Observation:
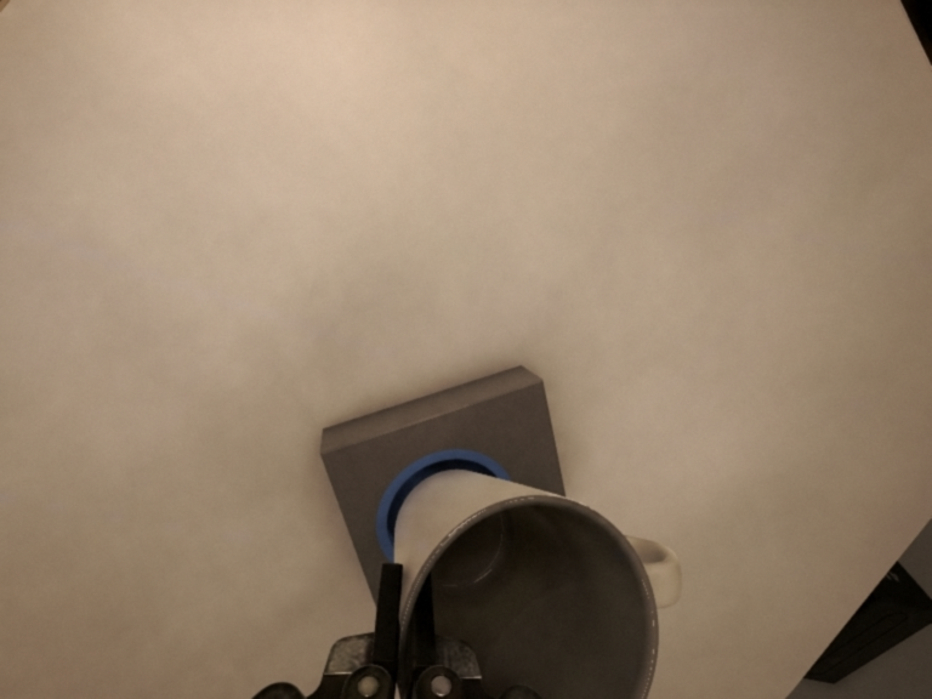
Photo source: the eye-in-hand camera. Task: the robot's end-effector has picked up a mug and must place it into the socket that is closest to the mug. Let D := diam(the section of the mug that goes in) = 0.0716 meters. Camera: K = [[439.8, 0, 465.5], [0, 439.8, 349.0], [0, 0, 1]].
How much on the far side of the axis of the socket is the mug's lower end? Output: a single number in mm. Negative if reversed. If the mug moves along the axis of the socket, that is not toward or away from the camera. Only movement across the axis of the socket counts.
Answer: 0.0
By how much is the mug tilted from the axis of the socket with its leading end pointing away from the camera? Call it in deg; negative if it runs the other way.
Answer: 20
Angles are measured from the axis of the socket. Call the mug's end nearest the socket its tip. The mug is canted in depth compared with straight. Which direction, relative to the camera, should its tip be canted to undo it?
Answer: Toward the camera
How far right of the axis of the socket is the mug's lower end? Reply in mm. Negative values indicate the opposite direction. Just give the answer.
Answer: 0.0
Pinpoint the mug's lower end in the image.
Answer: (454, 530)
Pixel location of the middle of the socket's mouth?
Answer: (449, 516)
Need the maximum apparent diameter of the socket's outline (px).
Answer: 126
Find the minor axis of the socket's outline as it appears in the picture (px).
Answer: 105
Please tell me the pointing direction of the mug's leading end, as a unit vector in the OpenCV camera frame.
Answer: [-0.22, 0.14, 0.97]
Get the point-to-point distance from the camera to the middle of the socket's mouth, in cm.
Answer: 28.9 cm
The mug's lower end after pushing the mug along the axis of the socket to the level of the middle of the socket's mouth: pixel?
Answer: (449, 516)
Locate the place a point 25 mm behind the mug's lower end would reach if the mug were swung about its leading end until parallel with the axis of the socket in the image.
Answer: (466, 559)
